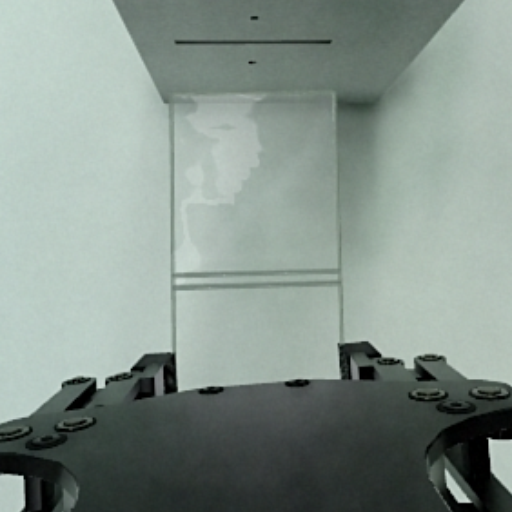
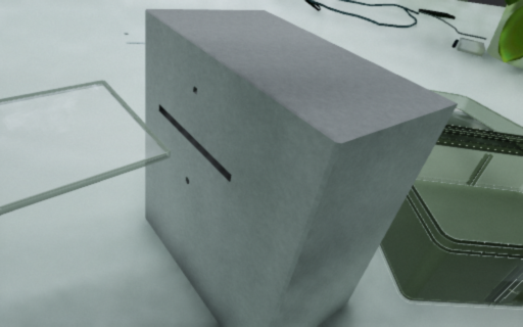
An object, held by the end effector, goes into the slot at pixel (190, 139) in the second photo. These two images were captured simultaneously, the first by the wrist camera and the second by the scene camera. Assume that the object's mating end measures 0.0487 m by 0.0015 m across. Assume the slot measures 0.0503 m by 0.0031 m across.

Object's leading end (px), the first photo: (253, 91)
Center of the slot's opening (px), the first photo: (253, 42)
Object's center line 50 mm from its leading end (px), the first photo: (256, 263)
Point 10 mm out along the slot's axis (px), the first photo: (254, 72)
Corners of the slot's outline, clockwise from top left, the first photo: (174, 40), (331, 40), (330, 44), (175, 44)
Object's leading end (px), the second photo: (134, 113)
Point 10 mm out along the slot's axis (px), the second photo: (165, 145)
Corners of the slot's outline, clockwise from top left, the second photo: (159, 103), (231, 175), (230, 182), (158, 110)
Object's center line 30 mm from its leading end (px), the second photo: (21, 141)
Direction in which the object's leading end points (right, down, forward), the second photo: [0.77, -0.32, 0.55]
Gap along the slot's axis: 0.0205 m
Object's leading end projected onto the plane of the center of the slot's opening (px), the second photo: (192, 103)
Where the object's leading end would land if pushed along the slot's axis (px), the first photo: (252, 25)

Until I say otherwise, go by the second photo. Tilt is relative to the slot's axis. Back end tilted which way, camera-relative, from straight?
Away from the camera.

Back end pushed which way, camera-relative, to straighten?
Toward the camera.

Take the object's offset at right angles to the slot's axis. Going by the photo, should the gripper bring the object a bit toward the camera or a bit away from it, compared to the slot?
A bit away from the camera, 7.4 mm.

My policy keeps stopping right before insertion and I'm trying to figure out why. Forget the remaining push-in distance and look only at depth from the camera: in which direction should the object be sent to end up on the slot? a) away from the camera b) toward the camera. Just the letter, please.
a

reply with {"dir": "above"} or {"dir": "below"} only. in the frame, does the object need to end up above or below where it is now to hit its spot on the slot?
{"dir": "below"}
